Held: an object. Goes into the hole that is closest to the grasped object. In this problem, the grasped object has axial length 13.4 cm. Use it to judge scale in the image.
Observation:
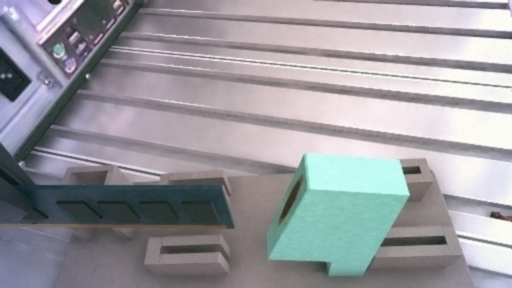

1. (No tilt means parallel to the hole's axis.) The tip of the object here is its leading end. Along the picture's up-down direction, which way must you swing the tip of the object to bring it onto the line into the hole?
Downward
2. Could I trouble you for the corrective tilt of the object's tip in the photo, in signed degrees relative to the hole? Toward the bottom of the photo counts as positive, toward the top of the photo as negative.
+3°
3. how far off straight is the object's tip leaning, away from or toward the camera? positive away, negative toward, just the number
-12°
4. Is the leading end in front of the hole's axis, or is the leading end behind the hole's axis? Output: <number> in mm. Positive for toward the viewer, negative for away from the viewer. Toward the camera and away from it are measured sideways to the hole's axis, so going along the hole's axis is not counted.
6.6
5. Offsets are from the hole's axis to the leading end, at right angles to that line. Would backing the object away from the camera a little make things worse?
No
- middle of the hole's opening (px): (289, 203)
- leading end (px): (229, 209)
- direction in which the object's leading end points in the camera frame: [1.00, -0.02, -0.08]
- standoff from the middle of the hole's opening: 20.4 mm
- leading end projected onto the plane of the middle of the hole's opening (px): (293, 212)
